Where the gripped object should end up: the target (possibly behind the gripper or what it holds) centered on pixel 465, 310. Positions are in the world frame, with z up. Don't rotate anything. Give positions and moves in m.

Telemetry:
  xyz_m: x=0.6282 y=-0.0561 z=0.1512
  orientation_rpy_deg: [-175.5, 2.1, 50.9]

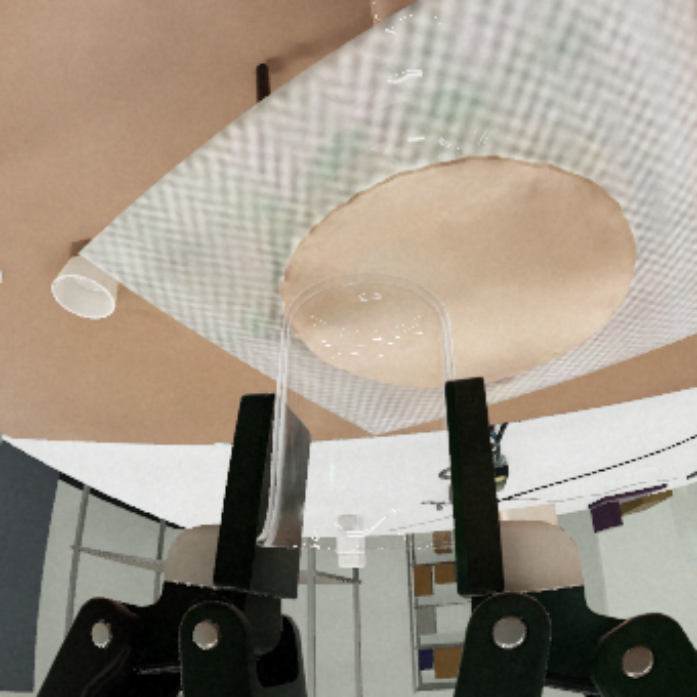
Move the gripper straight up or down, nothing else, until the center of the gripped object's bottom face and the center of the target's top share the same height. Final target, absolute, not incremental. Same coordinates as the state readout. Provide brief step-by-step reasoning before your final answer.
Now at x=0.6282 y=-0.0561 z=0.1512
Move by x=0.0000 y=0.0000 z=-0.0042
x: 0.6282 + 0.0000 = 0.6282
y: -0.0561 + 0.0000 = -0.0561
z: 0.1512 - 0.0042 = 0.1470
=> x=0.6282 y=-0.0561 z=0.1470
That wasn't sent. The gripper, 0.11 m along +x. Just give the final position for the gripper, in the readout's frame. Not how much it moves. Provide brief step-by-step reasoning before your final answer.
Now at x=0.6282 y=-0.0561 z=0.1512
Move by x=0.1100 y=0.0000 z=0.0000
x: 0.6282 + 0.1100 = 0.7382
y: -0.0561 + 0.0000 = -0.0561
z: 0.1512 + 0.0000 = 0.1512
=> x=0.7382 y=-0.0561 z=0.1512
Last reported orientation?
[-175.5, 2.1, 50.9]
